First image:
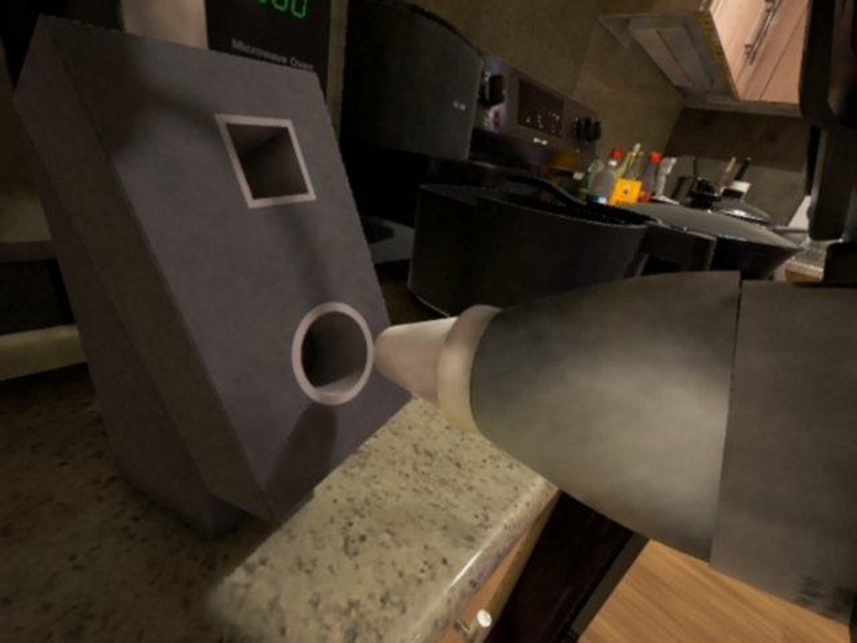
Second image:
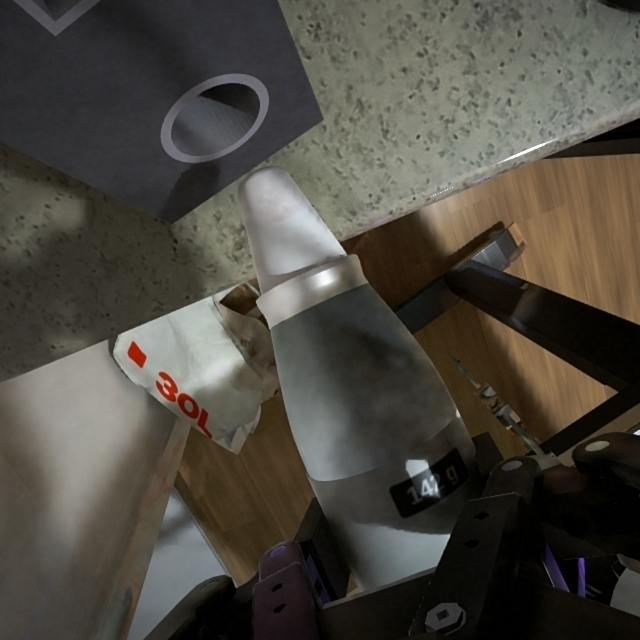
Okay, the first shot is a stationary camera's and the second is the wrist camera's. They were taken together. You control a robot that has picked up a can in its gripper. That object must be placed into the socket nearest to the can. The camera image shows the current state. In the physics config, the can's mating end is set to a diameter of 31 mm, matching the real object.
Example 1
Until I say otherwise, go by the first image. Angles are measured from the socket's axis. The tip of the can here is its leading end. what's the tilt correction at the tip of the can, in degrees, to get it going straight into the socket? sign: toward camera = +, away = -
+4°
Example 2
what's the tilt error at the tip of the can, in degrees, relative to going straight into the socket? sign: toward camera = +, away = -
-4°
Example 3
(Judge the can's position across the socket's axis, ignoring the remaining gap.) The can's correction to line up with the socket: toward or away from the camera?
Toward
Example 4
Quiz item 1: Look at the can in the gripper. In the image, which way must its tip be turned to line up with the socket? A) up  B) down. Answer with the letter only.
B
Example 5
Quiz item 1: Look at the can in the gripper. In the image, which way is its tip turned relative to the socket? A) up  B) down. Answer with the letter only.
A
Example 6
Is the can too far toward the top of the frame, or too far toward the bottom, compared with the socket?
Too far toward the top
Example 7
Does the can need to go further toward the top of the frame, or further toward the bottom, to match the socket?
Further toward the bottom
